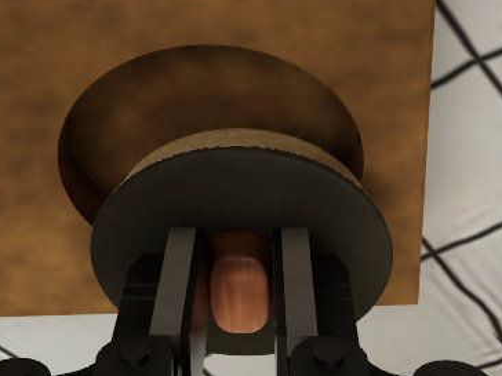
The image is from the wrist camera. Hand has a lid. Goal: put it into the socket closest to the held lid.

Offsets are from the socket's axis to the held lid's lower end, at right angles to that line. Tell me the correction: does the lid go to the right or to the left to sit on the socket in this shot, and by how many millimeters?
To the left, 6.7 millimeters

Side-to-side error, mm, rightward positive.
6.7 mm

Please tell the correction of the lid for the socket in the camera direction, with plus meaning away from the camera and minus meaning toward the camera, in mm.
-12.3 mm

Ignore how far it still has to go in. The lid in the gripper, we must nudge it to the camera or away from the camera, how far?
To the camera, 12.3 mm.

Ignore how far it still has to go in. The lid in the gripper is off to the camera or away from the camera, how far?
Away from the camera, 12.3 mm.
